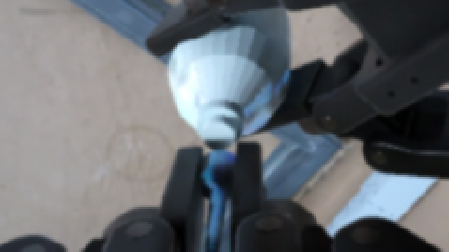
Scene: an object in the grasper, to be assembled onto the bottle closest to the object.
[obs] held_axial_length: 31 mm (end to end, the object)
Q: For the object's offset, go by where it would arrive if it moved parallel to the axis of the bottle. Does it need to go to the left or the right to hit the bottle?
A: left

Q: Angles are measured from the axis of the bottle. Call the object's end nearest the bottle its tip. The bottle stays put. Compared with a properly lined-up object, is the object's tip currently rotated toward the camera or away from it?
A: The tip is rotated 4° away from the camera.

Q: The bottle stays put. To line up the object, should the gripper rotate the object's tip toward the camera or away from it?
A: Rotate the tip 4° toward the camera.

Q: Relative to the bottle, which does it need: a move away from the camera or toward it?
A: toward

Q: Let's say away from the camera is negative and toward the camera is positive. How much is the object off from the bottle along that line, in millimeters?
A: -9 mm
